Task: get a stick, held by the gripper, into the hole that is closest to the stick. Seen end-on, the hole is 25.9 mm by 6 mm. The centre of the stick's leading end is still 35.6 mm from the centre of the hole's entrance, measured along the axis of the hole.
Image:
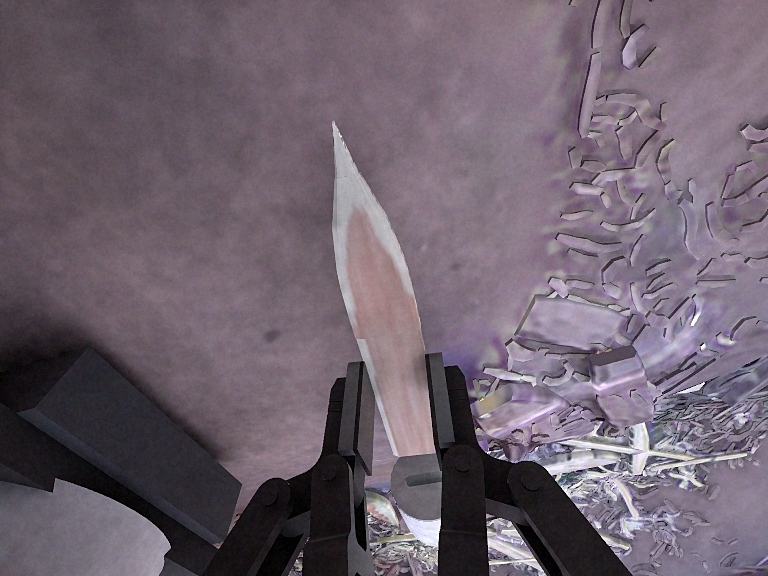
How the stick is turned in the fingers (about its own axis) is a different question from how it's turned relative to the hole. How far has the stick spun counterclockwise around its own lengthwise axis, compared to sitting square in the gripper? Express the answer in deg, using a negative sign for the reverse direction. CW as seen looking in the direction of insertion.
1
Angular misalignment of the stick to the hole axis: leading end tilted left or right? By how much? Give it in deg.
Left, 4°
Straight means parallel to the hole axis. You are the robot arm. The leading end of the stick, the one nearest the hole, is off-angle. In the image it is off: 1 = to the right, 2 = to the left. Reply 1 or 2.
2
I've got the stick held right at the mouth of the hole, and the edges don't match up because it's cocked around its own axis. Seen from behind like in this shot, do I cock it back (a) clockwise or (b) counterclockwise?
b
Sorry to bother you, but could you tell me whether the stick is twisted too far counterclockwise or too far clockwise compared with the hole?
Clockwise
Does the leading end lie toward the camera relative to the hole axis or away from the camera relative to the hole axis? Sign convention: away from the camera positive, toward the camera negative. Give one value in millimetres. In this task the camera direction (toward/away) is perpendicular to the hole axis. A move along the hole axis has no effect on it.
-4.5
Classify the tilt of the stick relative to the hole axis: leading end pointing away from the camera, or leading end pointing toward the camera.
Toward
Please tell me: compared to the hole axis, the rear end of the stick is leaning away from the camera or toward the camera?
Away
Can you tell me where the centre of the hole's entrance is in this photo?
(427, 478)
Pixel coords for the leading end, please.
(418, 450)
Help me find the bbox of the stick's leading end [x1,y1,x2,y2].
[393, 443, 444, 456]
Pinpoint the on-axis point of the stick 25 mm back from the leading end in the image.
(410, 416)
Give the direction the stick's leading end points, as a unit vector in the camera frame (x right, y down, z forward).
[0.20, 0.83, 0.52]
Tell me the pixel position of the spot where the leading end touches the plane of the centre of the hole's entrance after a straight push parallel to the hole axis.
(432, 485)
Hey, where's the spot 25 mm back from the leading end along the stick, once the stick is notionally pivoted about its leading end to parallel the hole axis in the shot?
(407, 419)
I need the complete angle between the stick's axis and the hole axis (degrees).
5°
